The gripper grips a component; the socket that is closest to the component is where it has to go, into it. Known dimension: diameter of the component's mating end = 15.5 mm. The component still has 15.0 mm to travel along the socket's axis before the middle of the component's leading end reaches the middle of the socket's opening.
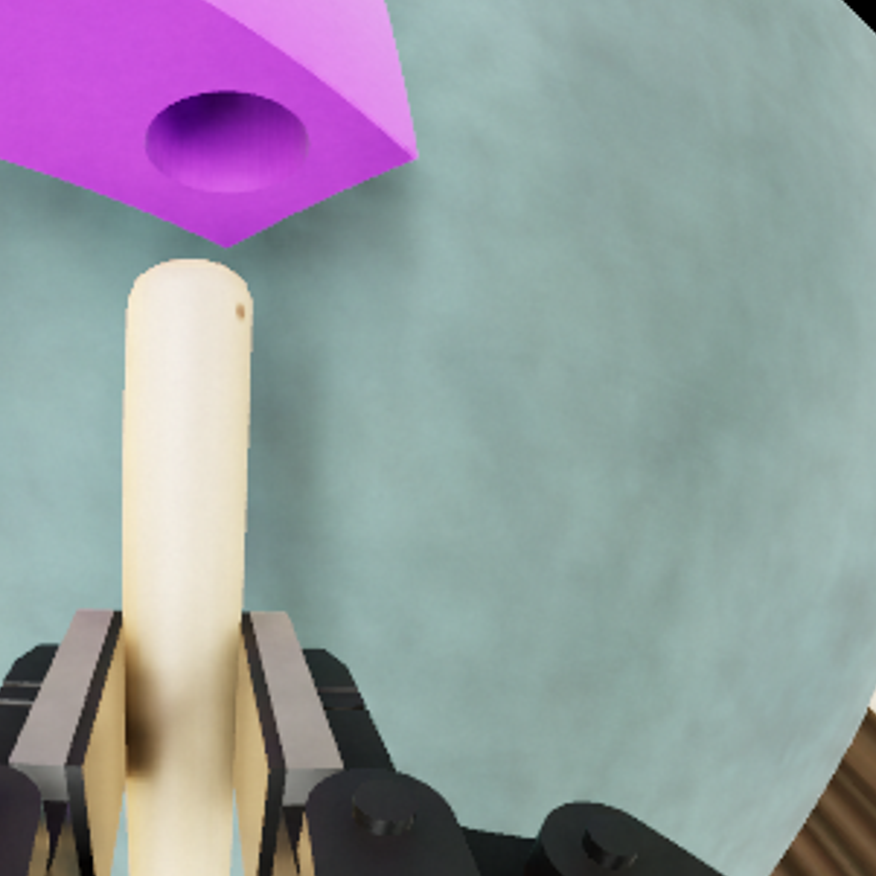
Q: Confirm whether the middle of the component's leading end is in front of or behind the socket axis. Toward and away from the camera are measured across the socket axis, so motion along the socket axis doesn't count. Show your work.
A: Leading end at (191,265), socket at (227,146)
Gap along the axis ≈ 15.0 mm
Pushed straight in, it lands at (194,180)
Its miss has a component of 34.5 px away from the viewer
Scale that way ≈ 4.59 px/mm
Offset = 34.5 / 4.59 = 7.5 mm
=> Behind
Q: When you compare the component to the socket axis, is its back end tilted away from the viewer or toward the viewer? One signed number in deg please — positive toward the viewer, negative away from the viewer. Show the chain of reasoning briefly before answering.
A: If it were straight, the component would be seen about 58° from end-on
It's seen about 70° from end-on
Its back end leans 70 - 58 = 12° away from the viewer, so its leading end points toward the viewer
=> -12
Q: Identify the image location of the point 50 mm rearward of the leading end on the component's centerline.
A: (181,648)
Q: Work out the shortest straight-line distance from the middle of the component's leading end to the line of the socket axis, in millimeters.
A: 8.5 mm
